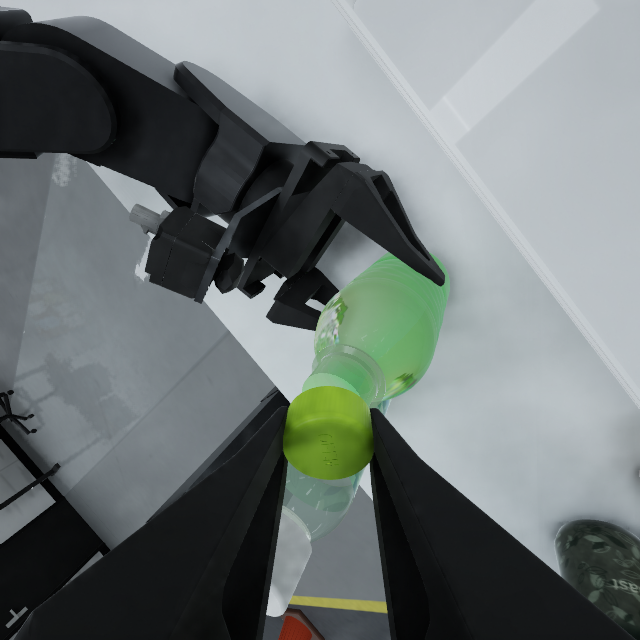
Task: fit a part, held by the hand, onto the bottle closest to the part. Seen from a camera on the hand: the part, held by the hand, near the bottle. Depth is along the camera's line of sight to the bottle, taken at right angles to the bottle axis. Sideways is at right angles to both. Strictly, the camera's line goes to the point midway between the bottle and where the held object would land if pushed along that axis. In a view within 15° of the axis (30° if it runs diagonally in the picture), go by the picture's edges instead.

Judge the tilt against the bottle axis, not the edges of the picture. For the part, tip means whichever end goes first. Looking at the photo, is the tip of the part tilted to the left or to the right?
To the left.

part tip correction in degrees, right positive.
21

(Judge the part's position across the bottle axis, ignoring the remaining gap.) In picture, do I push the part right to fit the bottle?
No

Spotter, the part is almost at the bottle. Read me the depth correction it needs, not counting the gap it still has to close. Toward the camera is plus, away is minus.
+2 mm

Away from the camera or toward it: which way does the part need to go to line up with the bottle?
toward
